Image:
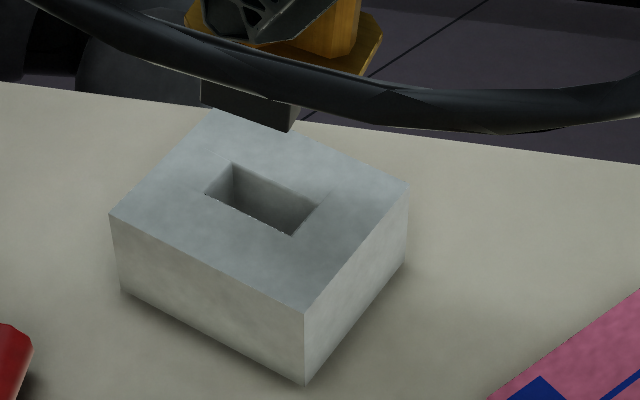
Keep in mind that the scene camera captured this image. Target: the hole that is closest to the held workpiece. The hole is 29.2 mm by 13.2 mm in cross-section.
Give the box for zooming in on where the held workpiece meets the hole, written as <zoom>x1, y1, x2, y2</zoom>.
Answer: <zoom>130, 10, 400, 280</zoom>
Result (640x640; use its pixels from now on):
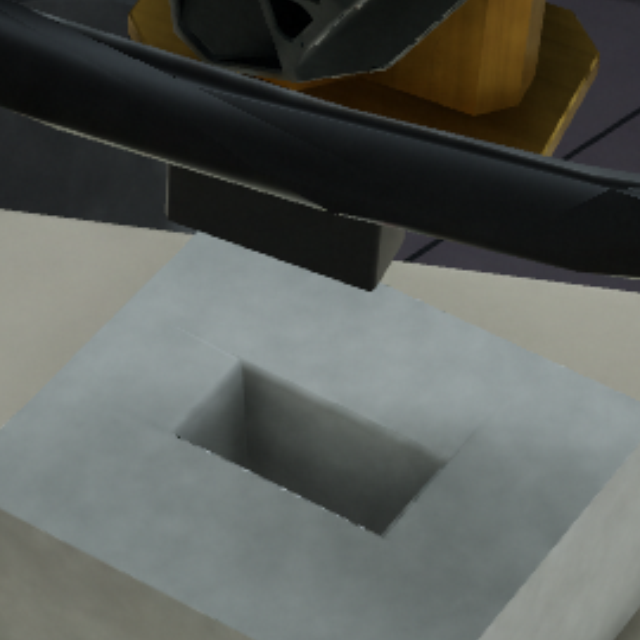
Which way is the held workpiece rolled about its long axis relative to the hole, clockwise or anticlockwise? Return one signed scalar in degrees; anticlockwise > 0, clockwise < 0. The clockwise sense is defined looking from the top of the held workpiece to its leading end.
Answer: 11
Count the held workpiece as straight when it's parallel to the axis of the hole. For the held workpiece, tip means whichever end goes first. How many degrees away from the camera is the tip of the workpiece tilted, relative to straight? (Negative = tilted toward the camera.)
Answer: 3°
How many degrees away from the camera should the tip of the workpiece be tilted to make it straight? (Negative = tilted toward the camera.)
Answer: -3°
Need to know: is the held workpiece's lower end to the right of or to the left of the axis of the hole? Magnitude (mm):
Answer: 1.8 mm left
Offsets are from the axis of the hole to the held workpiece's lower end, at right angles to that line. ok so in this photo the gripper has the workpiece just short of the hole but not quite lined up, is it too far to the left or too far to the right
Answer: too far to the left
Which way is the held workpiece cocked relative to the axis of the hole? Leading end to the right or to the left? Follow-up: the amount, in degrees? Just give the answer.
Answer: 4° left
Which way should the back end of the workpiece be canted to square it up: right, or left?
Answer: It should be canted left.
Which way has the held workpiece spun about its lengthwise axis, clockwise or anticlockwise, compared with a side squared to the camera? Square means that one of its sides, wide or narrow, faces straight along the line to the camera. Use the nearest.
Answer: Clockwise
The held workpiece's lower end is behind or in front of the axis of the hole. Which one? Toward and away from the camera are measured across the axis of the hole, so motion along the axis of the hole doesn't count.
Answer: Behind
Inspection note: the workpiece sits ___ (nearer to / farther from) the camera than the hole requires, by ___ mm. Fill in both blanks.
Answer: Farther from, 4.5 mm
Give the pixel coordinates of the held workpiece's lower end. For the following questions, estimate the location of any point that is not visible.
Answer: [284, 232]
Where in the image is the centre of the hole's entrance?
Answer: [309, 445]
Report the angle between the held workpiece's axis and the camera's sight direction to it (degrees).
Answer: 44
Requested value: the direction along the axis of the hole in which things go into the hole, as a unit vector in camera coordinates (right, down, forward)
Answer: [0.00, 0.67, 0.74]
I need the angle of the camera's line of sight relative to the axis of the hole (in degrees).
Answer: 42
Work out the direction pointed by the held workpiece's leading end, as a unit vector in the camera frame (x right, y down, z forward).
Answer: [-0.08, 0.64, 0.77]
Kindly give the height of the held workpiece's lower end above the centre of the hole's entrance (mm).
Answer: 31.1
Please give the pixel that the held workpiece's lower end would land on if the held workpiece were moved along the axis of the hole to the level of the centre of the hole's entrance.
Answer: [293, 419]
